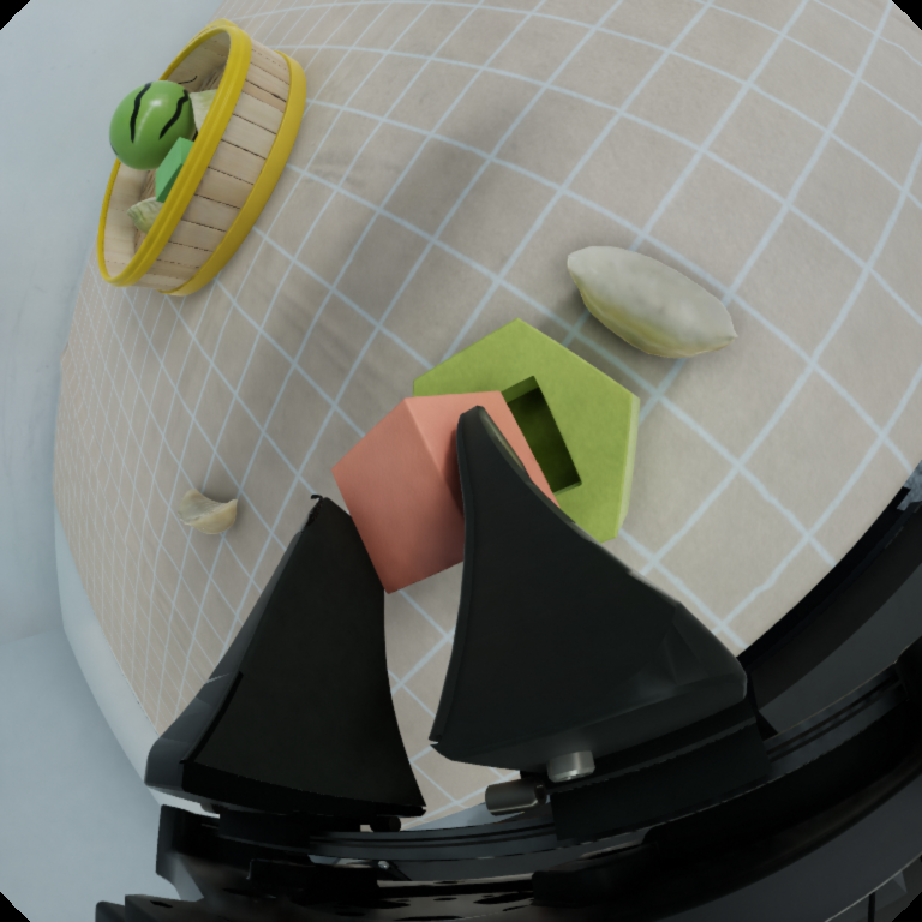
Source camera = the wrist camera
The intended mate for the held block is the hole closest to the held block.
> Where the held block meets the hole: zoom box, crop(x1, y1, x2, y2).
crop(330, 340, 610, 620)
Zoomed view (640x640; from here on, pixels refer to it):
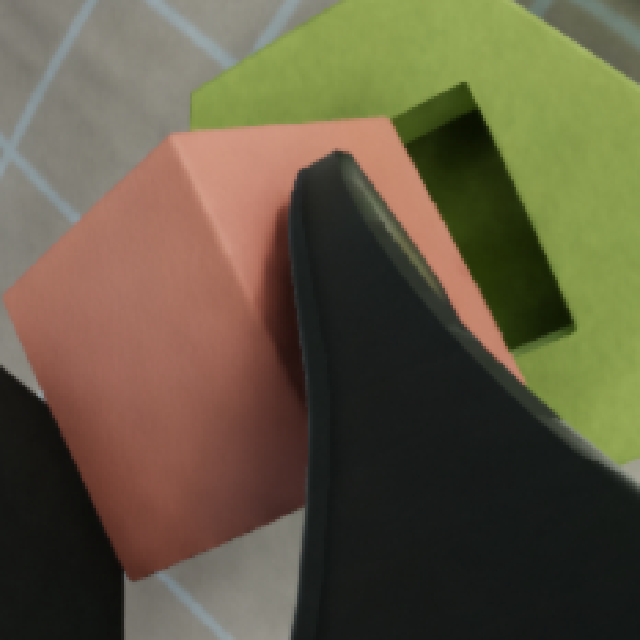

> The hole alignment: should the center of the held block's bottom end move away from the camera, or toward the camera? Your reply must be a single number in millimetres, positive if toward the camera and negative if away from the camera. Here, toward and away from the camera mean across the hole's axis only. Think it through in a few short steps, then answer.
Leading end at x=355, y=311, hole at x=406, y=258
Gap along the axis ≈ 14.5 mm
Pushed straight in, it lands at x=398, y=297
Its miss has a component of 18.1 px away from the camera
Scale that way ≈ 6.89 px/mm
Offset = 18.1 / 6.89 = 2.6 mm
Answer: +2.6

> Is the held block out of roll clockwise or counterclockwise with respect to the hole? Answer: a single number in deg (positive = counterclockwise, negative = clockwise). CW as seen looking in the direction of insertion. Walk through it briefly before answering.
Across its leading end, its midline runs from x=292, y=187 to x=419, y=440
Matched to the hole, that would run from x=300, y=181 to x=409, y=444
So it's rolled about 5° counterclockwise
Answer: +5

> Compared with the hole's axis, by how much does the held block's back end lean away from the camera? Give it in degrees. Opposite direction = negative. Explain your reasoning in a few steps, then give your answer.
If it were straight, the held block would be seen about 25° from end-on
It's seen about 38° from end-on
Its back end leans 38 - 25 = 13° away from the camera, so its leading end points toward the camera
Answer: +13

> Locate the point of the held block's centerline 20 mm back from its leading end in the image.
x=245, y=347

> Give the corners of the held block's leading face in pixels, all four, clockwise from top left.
x=210, y=250, x=388, y=113, x=531, y=386, x=324, y=484

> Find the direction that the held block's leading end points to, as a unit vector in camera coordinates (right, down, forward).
[0.63, -0.17, 0.76]

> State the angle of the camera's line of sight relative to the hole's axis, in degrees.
21

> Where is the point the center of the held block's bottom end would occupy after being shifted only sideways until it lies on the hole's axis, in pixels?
x=363, y=267
